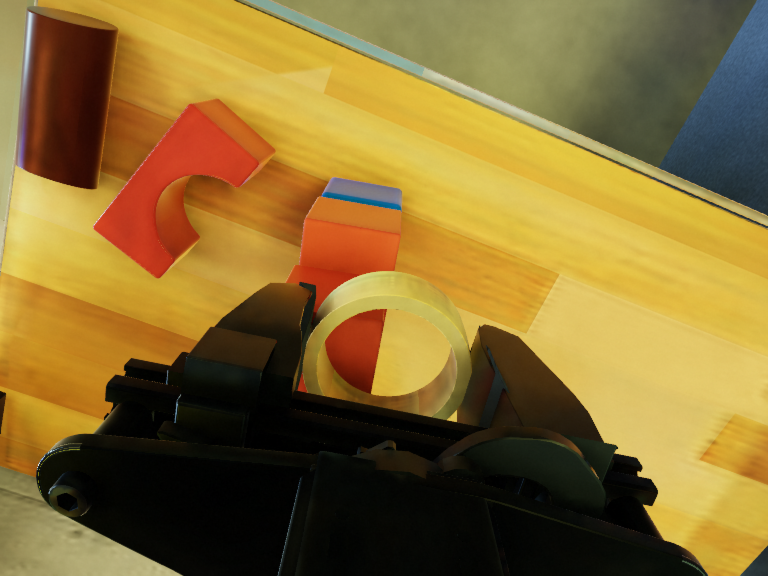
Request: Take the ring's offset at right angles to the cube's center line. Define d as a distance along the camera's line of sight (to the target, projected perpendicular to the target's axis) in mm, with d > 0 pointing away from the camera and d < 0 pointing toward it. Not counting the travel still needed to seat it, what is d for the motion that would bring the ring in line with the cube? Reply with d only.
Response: 9
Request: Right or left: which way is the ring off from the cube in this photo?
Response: It's off to the right.
